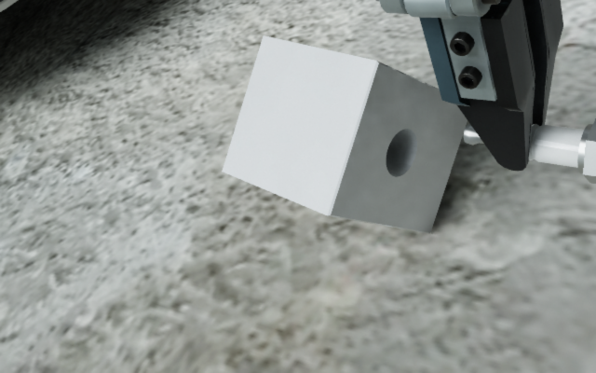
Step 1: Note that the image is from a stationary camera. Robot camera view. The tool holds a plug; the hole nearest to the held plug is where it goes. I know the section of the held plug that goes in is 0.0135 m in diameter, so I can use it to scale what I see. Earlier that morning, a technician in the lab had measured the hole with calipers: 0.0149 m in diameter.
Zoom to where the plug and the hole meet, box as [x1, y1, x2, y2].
[276, 0, 596, 320]
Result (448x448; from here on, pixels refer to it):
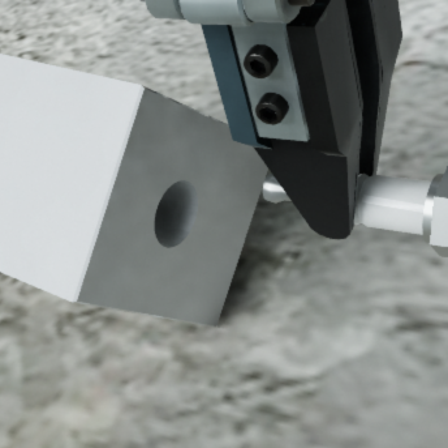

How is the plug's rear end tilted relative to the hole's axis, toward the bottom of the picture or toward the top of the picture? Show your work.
Leading end at [268, 186]
30 mm back along its center line: [412, 206]
If it were straight, that would be at [400, 223]
The difference has a component of 20.6 px toward the top of the picture
At about 5.25 px/mm, that's 20.6 / 5.25 = 3.9 mm
Its rear end leans asin(3.9 / 30) = 7° that way, so its leading end points toward the bottom of the picture
Answer: up

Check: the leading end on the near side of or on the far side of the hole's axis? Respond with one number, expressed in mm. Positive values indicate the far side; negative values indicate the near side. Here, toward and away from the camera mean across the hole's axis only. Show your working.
Leading end at [268, 186], hole at [176, 214]
Gap along the axis ≈ 15.8 mm
Pushed straight in, it lands at [207, 170]
Its miss has a component of 16.9 px to the far side
Scale that way ≈ 2.62 px/mm
Offset = 16.9 / 2.62 = 6.5 mm
Answer: 6.5

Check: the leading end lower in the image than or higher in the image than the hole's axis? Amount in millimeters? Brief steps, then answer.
Leading end at [268, 186], hole at [176, 214]
Gap along the axis ≈ 15.8 mm
Pushed straight in, it lands at [207, 170]
Its miss has a component of 51.1 px toward the top of the picture
Scale that way ≈ 4.62 px/mm
Offset = 51.1 / 4.62 = 11.1 mm
Answer: 11.1 mm higher

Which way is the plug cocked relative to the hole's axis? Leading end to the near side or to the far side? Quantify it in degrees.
8° to the near side

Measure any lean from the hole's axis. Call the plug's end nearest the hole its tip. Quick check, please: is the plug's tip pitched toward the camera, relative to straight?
Yes

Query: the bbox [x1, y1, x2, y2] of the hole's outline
[154, 180, 198, 247]

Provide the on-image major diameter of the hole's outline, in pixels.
70

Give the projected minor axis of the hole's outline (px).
40

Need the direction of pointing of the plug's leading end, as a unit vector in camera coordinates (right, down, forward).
[-0.81, -0.16, 0.56]
